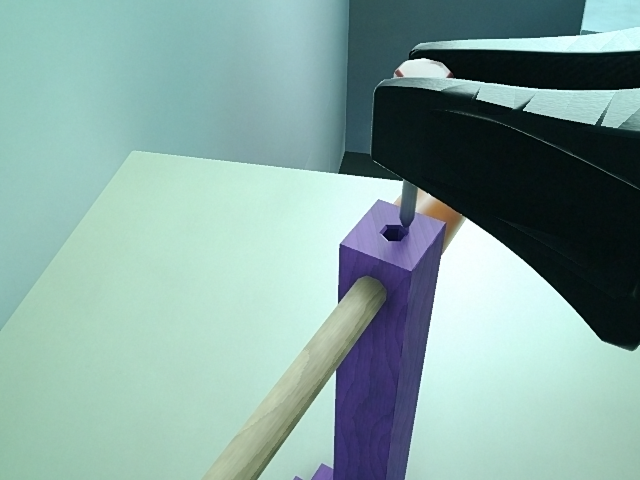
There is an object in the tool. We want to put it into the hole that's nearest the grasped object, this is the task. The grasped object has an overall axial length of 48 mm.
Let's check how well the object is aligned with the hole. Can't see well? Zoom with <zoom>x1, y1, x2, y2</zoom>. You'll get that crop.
<zoom>350, 180, 450, 280</zoom>
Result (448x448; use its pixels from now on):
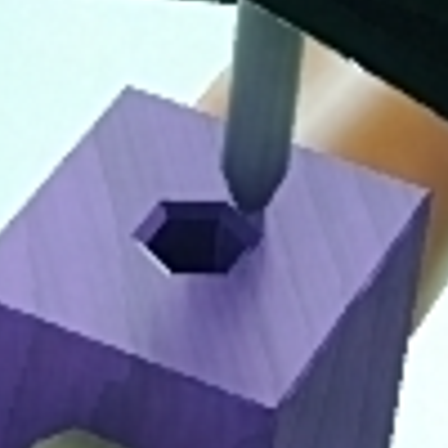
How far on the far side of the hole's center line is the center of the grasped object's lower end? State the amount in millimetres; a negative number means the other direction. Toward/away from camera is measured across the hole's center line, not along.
3
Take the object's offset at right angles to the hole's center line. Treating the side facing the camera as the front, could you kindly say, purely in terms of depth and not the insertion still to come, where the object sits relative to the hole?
Behind it
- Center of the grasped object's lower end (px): (250, 205)
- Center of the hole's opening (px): (196, 237)
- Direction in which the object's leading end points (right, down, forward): [-0.01, 0.75, 0.66]
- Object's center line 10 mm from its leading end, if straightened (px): (264, 79)
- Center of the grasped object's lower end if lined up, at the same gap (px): (197, 231)
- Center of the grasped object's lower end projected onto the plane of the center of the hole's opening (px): (249, 210)
